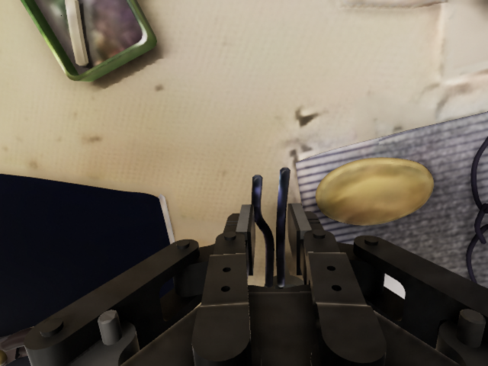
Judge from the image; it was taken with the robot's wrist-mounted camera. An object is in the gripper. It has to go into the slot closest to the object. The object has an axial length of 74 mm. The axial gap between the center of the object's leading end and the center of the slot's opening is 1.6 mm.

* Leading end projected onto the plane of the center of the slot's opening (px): (275, 289)
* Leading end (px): (275, 286)
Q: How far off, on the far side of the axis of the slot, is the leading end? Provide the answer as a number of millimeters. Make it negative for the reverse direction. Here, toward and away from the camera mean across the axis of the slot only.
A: -2
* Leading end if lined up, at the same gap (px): (285, 285)
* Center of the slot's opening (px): (285, 287)
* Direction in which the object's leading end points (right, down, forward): [0.01, 0.96, 0.29]
